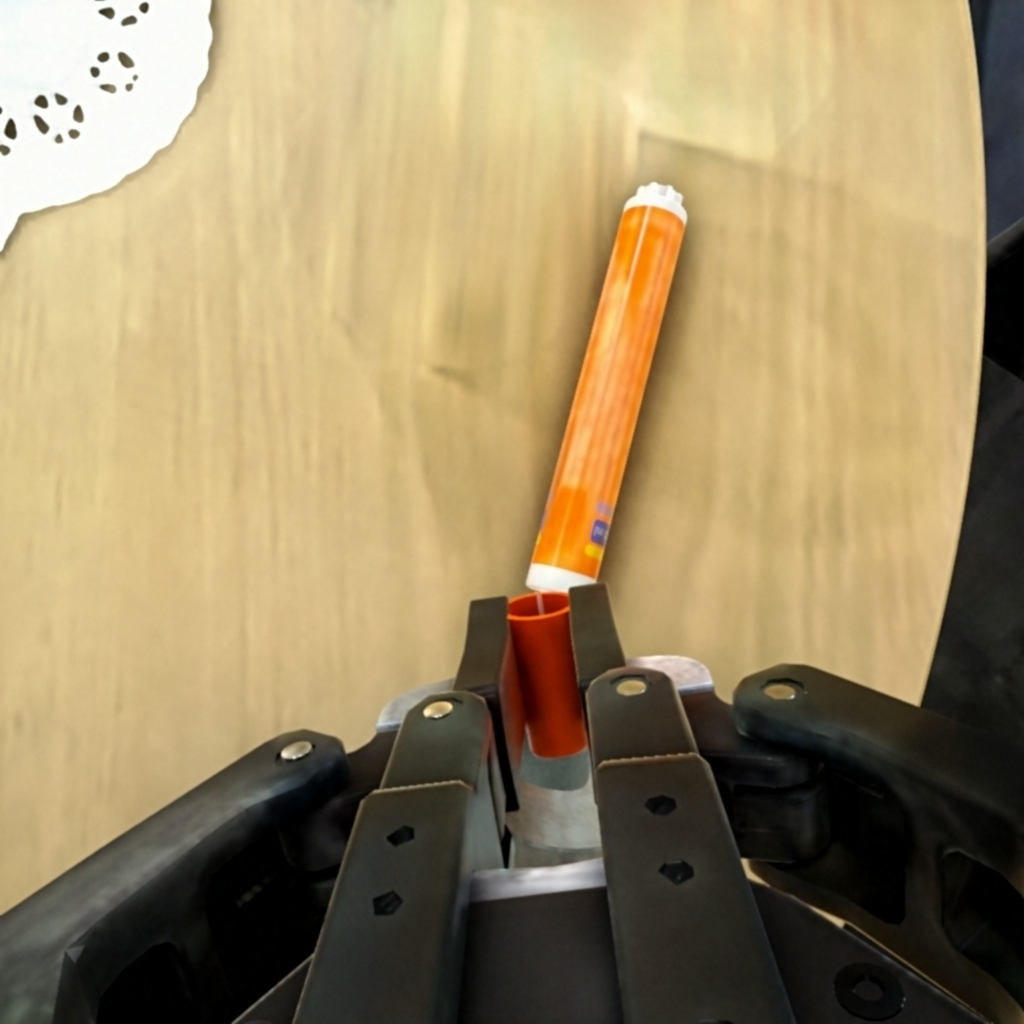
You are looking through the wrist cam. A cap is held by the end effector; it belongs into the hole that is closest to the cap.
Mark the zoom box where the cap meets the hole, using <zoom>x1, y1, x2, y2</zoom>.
<zoom>430, 520, 790, 880</zoom>
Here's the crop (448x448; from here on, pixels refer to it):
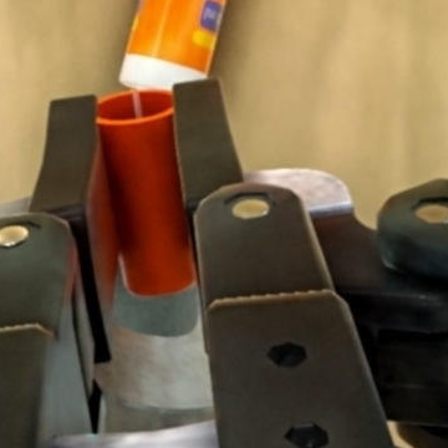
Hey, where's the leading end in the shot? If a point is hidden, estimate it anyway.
(160, 280)
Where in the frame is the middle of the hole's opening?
(149, 297)
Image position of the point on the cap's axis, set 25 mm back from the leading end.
(137, 121)
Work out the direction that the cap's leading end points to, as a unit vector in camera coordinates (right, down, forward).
[0.15, 0.97, 0.20]
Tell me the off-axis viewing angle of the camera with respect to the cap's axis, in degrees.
63 degrees
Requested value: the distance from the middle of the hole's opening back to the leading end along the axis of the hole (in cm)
0.53 cm
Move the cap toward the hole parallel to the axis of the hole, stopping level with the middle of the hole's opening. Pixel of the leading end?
(151, 305)
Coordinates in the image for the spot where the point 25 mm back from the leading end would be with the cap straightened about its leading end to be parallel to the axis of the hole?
(204, 145)
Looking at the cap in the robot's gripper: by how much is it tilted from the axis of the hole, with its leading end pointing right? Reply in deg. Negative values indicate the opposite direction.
24
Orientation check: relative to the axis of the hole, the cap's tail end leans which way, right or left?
Left
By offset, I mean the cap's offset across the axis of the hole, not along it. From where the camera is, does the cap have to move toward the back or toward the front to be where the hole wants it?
back
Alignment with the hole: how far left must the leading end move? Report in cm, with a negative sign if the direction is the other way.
0.08
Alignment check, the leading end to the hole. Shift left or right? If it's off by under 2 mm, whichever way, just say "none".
none
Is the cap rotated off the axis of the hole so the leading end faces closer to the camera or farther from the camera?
Closer
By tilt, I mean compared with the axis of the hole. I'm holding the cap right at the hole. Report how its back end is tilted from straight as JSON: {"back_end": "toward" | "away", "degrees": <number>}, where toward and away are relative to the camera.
{"back_end": "away", "degrees": 11}
